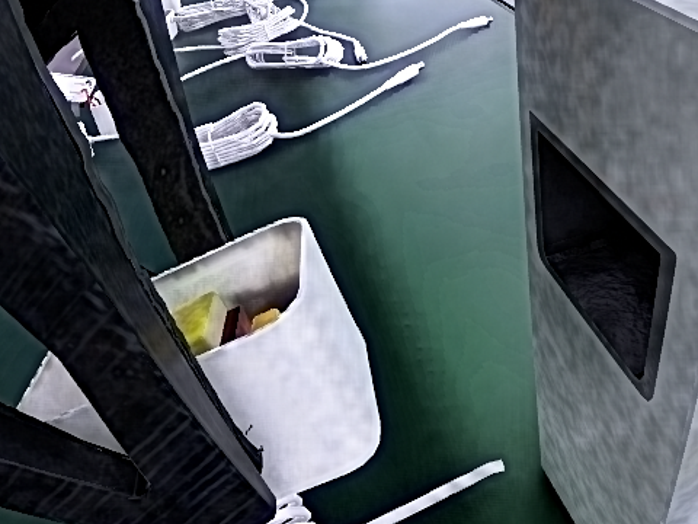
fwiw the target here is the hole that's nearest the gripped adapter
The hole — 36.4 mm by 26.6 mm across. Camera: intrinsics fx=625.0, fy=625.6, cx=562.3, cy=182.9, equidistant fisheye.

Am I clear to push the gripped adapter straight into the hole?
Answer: Not yet. Swing the gripped adapter's rear end 6.4° up in the image and 8.6° towards the camera, pivoting on its leading end. Turn it 13.8° clockwise, as seen from its rear end. Move the gripped adapter 1.4 mm down in the image and 1.4 mm away from the camera. Then push it straight in.

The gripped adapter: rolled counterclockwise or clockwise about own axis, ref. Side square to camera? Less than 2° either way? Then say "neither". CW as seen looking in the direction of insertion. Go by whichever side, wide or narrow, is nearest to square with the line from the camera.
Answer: clockwise

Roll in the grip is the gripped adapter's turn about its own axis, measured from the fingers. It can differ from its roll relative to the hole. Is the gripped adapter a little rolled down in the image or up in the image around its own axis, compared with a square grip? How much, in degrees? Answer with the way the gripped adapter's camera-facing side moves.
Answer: up, 3.3°

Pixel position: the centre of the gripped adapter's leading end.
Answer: (345, 321)

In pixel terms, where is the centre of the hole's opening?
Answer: (589, 254)

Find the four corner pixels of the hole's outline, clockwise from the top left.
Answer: (537, 130), (660, 255), (644, 389), (542, 254)

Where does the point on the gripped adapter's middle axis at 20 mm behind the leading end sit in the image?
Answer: (224, 373)

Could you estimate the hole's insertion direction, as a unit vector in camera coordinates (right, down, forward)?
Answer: [0.89, -0.25, 0.37]

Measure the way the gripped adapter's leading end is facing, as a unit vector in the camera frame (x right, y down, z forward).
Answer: [0.89, -0.39, 0.24]

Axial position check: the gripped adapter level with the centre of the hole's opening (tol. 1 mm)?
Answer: no

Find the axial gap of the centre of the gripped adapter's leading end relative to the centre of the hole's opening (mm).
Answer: 38.3 mm

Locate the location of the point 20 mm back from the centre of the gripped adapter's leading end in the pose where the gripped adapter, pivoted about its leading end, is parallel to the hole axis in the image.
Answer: (212, 360)

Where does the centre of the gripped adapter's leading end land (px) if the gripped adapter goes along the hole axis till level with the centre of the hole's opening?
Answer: (589, 245)

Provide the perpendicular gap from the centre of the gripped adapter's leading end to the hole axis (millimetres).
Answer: 1.9 mm
